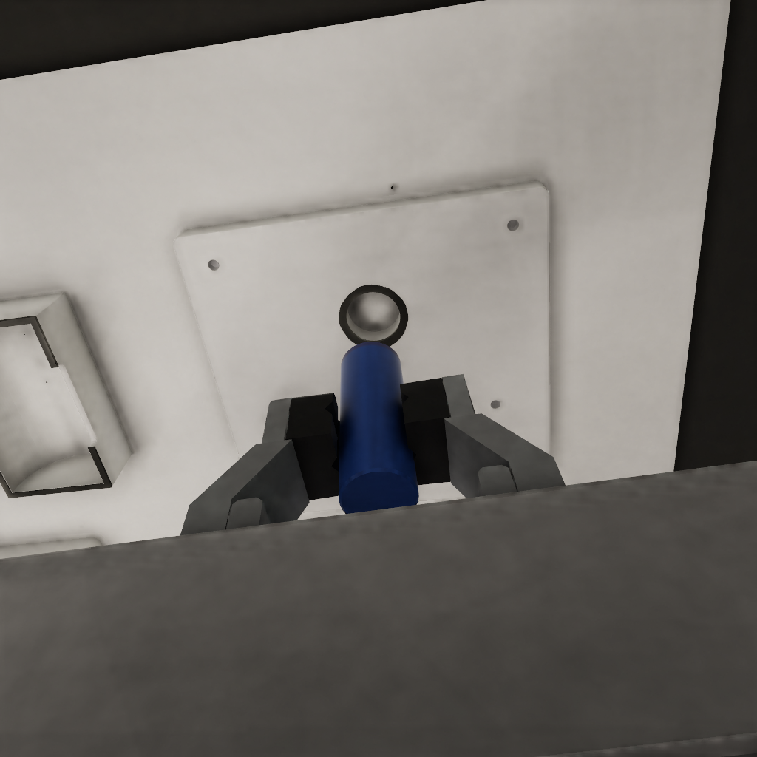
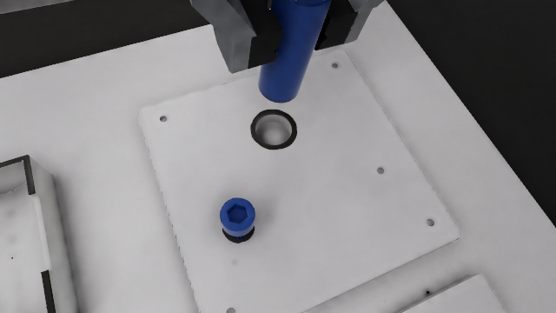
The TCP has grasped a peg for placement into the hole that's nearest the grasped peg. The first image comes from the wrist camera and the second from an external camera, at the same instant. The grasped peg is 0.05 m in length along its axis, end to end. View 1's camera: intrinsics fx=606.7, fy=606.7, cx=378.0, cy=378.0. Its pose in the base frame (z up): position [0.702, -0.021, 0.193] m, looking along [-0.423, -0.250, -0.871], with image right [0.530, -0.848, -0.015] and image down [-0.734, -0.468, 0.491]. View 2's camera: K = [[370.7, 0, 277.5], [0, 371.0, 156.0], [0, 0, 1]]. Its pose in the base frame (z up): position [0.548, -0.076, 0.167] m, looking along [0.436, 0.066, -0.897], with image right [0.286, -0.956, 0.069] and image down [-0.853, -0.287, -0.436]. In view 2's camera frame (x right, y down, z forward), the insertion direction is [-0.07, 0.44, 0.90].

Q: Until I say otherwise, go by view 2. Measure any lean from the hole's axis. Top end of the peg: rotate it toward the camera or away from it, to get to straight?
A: Away
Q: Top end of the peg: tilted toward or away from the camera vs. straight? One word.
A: toward
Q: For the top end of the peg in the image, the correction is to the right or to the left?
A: left
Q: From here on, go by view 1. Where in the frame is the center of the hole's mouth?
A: (373, 317)
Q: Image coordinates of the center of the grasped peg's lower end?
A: (370, 366)
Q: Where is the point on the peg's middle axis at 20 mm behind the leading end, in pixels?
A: (373, 411)
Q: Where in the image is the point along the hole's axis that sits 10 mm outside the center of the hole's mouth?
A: (372, 330)
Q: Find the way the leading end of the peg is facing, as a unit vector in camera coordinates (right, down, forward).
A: [-0.04, -0.56, 0.83]
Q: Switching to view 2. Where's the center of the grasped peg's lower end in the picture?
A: (278, 85)
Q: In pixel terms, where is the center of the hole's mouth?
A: (273, 128)
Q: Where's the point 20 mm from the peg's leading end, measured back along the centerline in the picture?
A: (287, 53)
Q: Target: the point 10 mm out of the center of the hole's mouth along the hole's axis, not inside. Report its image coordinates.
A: (274, 117)
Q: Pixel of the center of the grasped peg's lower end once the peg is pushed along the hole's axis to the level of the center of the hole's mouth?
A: (273, 128)
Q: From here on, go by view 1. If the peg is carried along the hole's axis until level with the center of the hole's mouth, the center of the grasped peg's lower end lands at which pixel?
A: (373, 317)
